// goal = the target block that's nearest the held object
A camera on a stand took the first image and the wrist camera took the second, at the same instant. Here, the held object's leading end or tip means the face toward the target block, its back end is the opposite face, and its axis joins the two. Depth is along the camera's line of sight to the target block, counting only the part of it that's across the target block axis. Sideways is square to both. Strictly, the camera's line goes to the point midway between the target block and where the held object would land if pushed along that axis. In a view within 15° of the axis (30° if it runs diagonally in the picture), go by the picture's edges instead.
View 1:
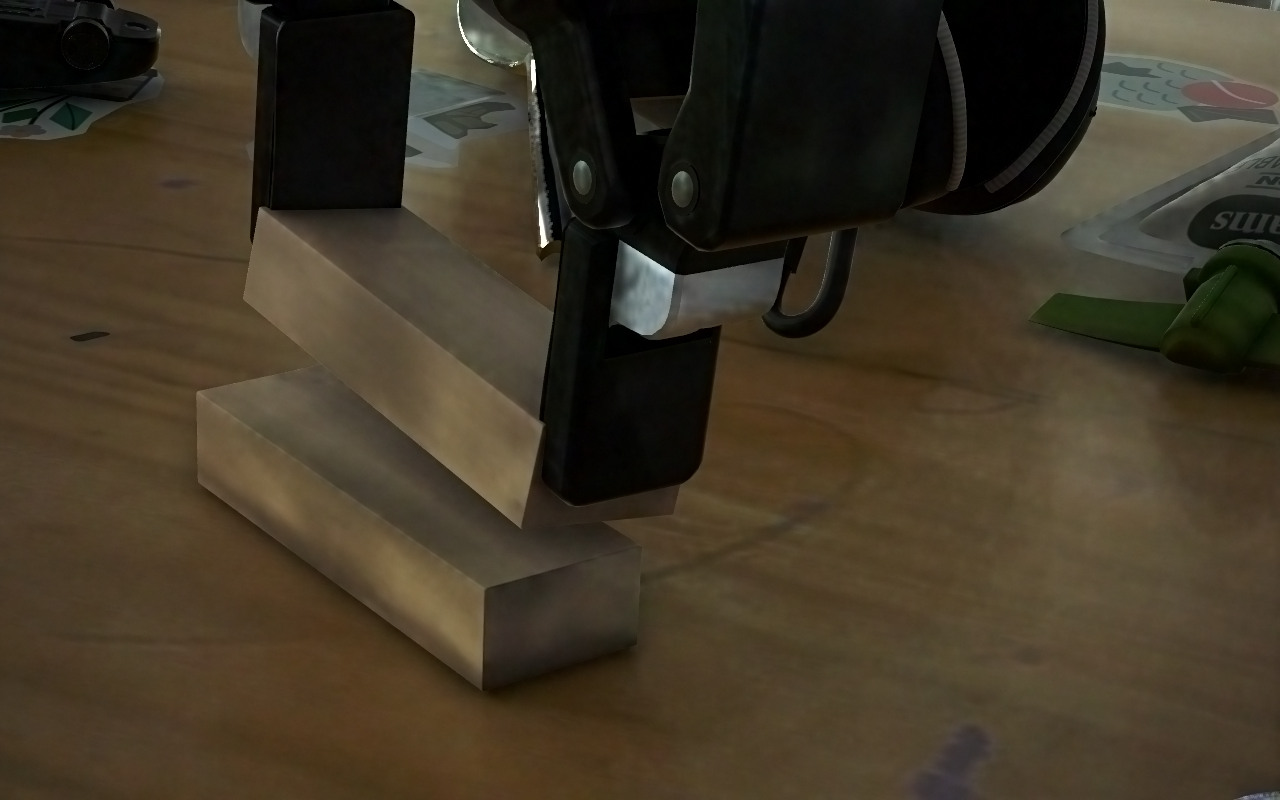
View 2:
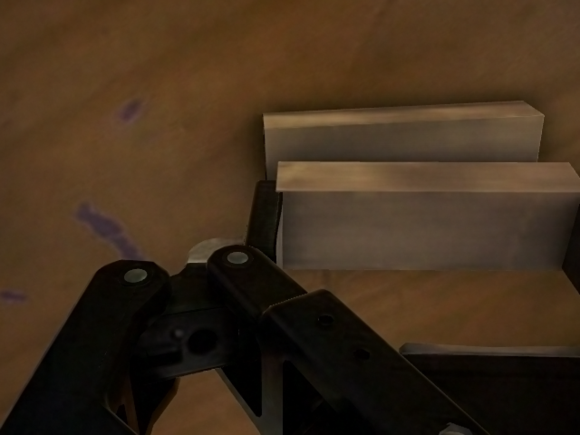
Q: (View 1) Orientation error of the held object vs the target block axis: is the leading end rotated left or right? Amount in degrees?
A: 10° left
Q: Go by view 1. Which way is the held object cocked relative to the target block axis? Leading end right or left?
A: left
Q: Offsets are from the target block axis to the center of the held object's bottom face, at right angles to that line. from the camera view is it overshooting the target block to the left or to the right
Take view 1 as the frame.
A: to the right
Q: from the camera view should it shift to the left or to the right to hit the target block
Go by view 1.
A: to the left
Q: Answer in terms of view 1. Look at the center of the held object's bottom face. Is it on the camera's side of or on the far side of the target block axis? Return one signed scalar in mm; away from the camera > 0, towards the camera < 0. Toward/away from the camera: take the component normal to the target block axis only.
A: +6.8
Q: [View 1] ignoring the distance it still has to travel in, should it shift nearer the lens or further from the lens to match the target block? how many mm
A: nearer the lens, 6.8 mm
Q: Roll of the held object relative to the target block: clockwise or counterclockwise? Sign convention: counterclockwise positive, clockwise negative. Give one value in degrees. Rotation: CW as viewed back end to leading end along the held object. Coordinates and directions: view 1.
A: -1
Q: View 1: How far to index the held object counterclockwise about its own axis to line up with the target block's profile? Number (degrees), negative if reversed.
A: +1
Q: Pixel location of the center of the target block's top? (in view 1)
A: (407, 463)
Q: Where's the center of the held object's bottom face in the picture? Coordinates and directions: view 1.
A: (447, 402)
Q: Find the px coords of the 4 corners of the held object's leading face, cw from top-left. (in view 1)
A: (241, 299), (385, 294), (674, 515), (521, 530)
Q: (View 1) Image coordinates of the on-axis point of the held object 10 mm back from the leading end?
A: (460, 335)
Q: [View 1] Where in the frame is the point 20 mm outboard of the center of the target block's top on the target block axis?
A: (409, 327)
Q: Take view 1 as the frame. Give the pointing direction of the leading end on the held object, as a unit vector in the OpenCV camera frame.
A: [-0.21, 0.91, 0.36]
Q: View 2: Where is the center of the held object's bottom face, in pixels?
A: (417, 201)
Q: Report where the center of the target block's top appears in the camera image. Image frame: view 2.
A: (403, 164)
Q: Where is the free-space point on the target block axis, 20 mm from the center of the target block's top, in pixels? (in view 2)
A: (421, 194)
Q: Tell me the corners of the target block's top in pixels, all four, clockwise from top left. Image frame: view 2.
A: (262, 127), (546, 113), (533, 199), (266, 213)
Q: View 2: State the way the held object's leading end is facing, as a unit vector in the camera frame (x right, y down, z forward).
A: [0.02, -0.56, 0.83]
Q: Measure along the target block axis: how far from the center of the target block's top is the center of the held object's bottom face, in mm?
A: 6.4 mm
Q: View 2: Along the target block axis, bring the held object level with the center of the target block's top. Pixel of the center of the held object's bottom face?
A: (411, 191)
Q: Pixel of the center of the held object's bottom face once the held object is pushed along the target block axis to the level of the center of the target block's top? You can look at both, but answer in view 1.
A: (446, 444)
